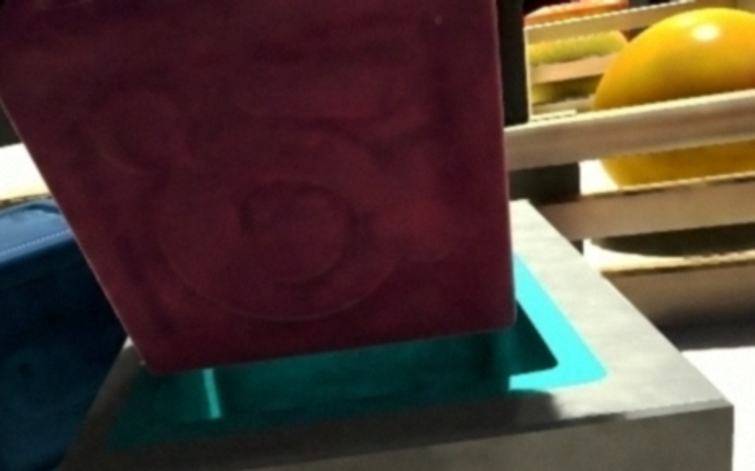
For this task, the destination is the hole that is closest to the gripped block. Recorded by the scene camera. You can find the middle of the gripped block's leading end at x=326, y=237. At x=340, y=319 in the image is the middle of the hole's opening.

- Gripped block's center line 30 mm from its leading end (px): x=281, y=73
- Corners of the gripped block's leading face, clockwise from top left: x=192, y=171, x=472, y=118, x=519, y=333, x=149, y=382
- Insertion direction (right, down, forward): [0.18, 0.91, 0.36]
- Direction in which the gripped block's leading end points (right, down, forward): [0.25, 0.68, 0.68]
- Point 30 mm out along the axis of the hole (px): x=311, y=142
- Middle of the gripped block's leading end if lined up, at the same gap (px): x=327, y=237
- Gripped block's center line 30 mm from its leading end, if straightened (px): x=294, y=46
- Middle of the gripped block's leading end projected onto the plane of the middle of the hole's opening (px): x=339, y=319
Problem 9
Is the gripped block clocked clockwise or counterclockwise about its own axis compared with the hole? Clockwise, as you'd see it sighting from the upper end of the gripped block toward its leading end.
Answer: Clockwise
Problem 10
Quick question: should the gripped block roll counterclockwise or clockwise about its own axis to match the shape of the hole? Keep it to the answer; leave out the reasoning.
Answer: Counterclockwise
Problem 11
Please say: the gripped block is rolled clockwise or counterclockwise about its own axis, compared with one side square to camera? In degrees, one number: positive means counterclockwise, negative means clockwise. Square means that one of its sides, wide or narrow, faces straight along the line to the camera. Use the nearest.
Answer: -10
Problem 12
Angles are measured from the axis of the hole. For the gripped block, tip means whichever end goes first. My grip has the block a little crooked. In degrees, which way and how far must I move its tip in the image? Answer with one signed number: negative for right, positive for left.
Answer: 5°
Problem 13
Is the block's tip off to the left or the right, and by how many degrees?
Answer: The right, 5°
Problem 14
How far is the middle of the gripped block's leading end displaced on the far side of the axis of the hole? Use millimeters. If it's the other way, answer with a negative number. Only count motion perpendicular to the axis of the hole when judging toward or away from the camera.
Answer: 0.2
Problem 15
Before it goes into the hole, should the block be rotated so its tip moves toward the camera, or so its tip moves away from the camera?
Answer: It should be rotated so its tip moves toward the camera.
